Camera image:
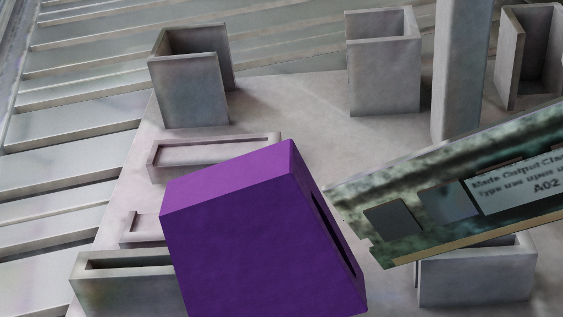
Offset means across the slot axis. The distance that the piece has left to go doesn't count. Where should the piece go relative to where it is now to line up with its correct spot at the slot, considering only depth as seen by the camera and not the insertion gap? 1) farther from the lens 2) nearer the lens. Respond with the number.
1
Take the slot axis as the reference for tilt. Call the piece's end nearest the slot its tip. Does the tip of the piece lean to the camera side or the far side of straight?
It leans to the far side, by 13°.
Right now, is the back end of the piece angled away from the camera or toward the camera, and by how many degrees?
Toward the camera, 13 degrees
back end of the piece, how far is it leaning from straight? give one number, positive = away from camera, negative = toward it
-13°
